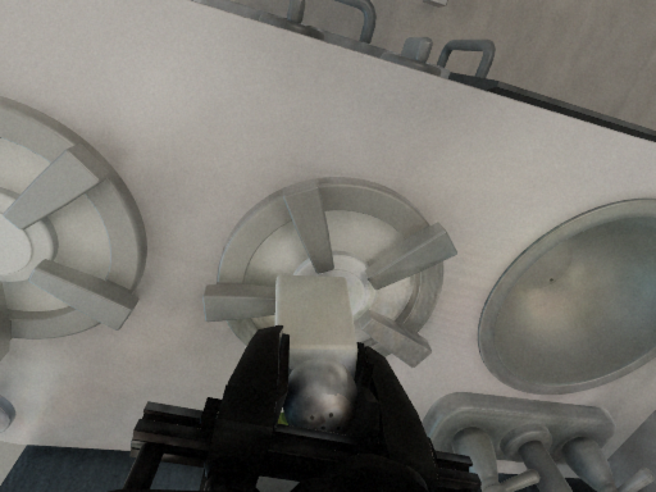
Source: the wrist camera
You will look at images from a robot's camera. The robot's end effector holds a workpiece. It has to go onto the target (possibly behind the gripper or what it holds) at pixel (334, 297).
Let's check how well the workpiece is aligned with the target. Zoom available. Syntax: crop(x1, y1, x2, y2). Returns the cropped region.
crop(120, 132, 480, 492)
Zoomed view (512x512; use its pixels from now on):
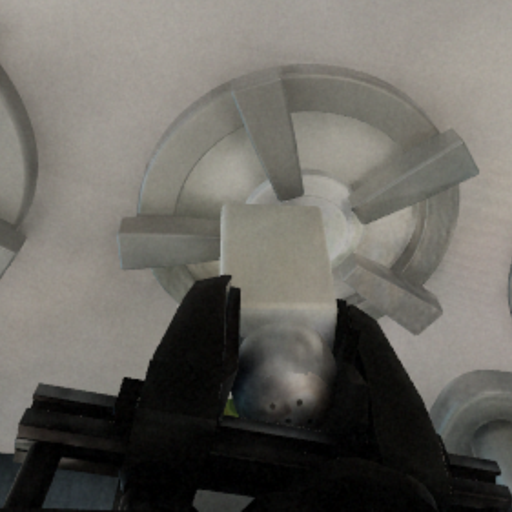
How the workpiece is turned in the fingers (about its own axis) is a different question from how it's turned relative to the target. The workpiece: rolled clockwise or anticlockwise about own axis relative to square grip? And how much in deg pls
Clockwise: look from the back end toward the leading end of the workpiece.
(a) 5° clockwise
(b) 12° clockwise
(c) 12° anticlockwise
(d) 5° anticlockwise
c
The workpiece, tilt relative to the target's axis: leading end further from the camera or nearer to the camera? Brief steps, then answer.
Leading end at [269, 248]
50 mm back along its center line: [275, 339]
If it were straight, that would be at [280, 361]
The difference has a component of 20.8 px nearer to the camera
At about 2.6 px/mm, that's 20.8 / 2.6 = 8.0 mm
Its back end leans asin(8.0 / 50) = 9° that way, so its leading end points further from the camera
Answer: Further
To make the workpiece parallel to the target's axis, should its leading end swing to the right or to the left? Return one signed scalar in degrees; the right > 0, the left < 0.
0
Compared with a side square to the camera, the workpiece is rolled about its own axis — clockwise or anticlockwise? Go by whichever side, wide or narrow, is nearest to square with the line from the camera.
Clockwise
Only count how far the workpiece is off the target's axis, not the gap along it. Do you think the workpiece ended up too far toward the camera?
Yes
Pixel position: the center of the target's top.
[304, 235]
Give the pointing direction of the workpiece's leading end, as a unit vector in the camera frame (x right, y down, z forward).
[-0.08, -0.33, 0.94]
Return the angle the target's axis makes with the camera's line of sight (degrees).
37
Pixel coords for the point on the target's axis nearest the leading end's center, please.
[310, 265]
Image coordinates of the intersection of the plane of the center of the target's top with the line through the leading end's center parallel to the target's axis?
[266, 219]
